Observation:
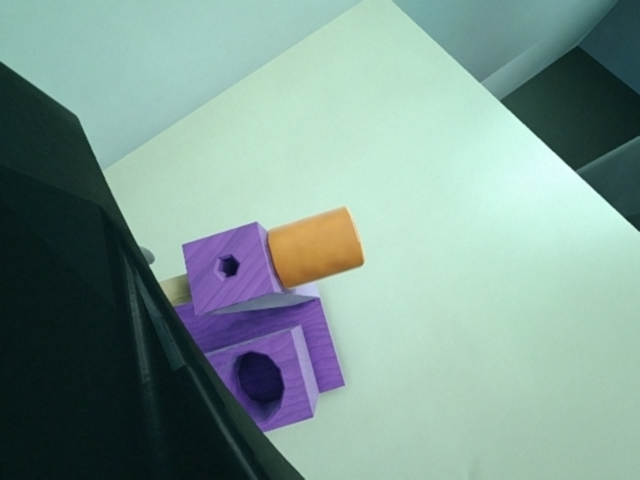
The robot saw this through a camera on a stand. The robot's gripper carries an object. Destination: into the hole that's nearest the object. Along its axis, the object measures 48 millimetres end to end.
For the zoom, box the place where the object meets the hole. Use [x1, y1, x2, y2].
[130, 210, 270, 350]
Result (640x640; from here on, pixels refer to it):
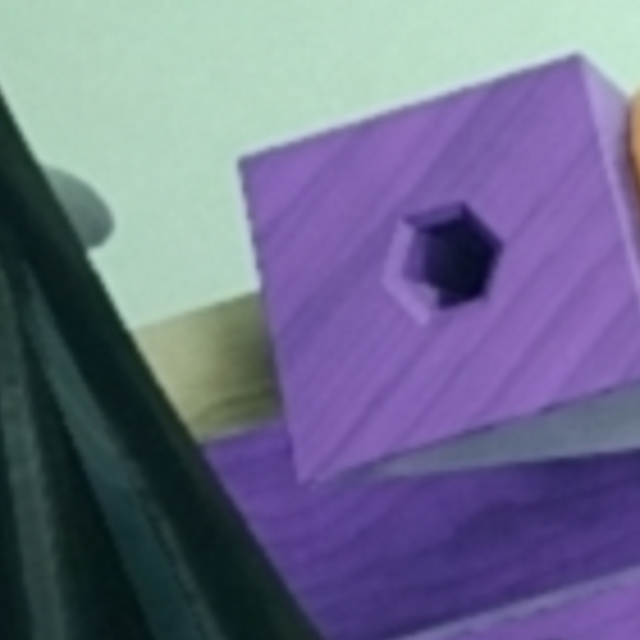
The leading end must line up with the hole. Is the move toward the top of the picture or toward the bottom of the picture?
Up
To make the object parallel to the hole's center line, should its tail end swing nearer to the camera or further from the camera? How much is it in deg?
Can't tell exactly from this view: probably between 22 degrees nearer and 18 degrees further. I'd look again from closer, or from another side.
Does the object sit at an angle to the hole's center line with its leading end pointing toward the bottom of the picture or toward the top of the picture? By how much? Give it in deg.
Hard to tell from this view: somewhere between 7 degrees up and 33 degrees down. A closer look or another angle would help.
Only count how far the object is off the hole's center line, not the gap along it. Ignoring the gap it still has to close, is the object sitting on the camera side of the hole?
No
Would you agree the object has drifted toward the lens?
No
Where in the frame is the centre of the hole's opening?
[441, 262]
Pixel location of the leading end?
[96, 228]
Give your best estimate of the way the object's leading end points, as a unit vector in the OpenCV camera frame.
[0.11, 0.28, 0.95]
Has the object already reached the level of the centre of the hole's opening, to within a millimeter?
No
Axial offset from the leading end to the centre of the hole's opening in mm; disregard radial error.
20 mm
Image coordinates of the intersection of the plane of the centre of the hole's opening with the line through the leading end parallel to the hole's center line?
[312, 273]
